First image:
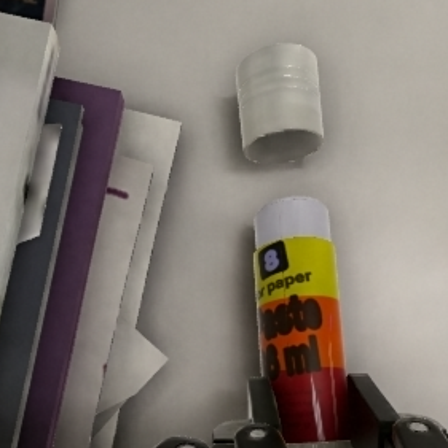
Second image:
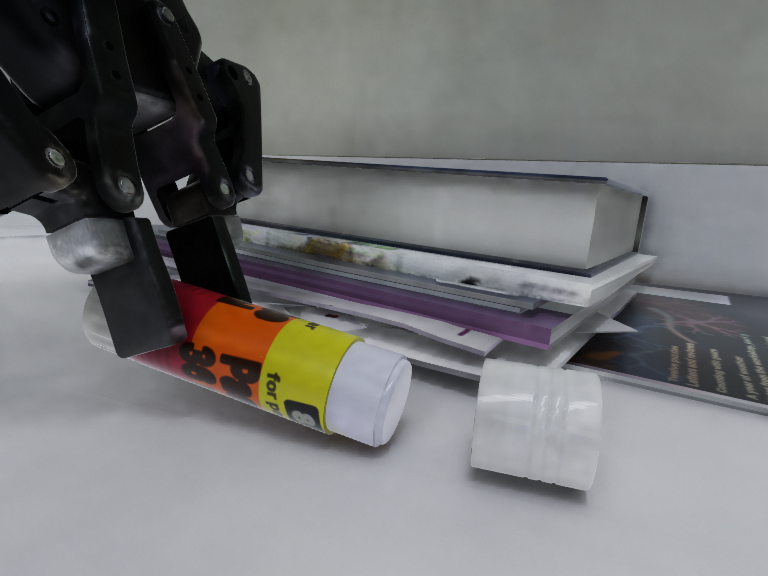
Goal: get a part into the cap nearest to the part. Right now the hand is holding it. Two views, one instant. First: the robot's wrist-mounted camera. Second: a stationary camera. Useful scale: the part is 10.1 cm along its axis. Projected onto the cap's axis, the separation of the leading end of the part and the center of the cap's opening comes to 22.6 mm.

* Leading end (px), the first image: x=290, y=211
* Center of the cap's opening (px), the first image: x=283, y=147
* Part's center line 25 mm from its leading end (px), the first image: x=295, y=276
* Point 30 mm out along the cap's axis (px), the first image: x=291, y=230
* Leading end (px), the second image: x=397, y=403
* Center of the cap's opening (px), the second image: x=479, y=411
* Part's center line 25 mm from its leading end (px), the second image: x=319, y=376
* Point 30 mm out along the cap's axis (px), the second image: x=374, y=392
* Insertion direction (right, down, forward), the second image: [0.96, 0.11, -0.27]
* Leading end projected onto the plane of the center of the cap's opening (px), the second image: x=478, y=417
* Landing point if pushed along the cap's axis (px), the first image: x=284, y=149

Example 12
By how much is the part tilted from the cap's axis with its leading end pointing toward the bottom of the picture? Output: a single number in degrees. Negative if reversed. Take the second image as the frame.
8

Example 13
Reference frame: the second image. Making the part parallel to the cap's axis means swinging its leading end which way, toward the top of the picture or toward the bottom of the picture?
Up

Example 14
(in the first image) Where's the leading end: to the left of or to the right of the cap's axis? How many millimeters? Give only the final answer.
0.4 mm right

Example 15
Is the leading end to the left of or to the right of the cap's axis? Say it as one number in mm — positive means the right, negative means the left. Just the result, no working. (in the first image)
0.4

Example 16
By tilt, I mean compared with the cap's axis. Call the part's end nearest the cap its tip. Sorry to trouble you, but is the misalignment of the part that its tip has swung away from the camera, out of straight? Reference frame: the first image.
Yes

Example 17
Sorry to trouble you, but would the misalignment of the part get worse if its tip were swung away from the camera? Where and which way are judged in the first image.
Yes
